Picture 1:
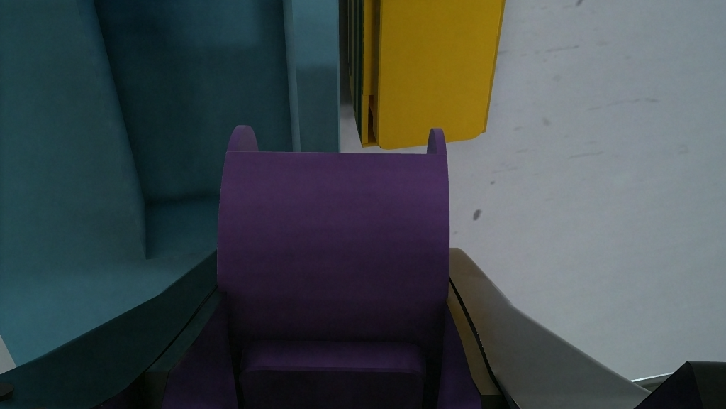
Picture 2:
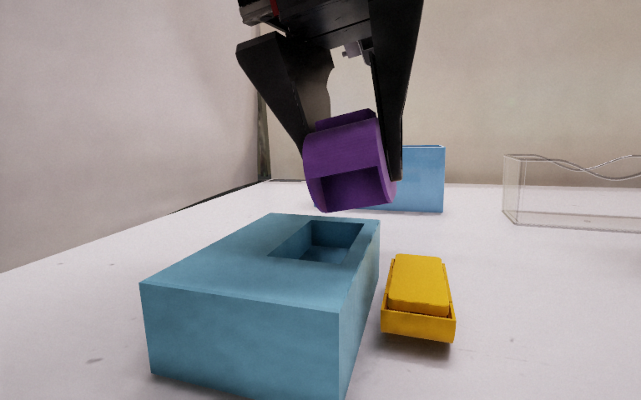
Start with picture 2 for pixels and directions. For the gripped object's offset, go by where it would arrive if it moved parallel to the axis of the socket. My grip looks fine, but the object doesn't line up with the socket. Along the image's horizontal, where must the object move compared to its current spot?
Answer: To the left of it.
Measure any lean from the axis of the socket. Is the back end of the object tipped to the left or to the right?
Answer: left
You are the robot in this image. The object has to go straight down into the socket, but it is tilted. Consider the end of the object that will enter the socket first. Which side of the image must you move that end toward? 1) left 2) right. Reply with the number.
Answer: 1
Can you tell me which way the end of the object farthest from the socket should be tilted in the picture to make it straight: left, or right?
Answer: Right
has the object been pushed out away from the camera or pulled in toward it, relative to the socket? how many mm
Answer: pulled in toward the camera, 10 mm
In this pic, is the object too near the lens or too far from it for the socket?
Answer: Too near
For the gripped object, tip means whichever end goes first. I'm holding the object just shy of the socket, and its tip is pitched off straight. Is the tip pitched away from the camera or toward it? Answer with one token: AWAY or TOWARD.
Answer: TOWARD
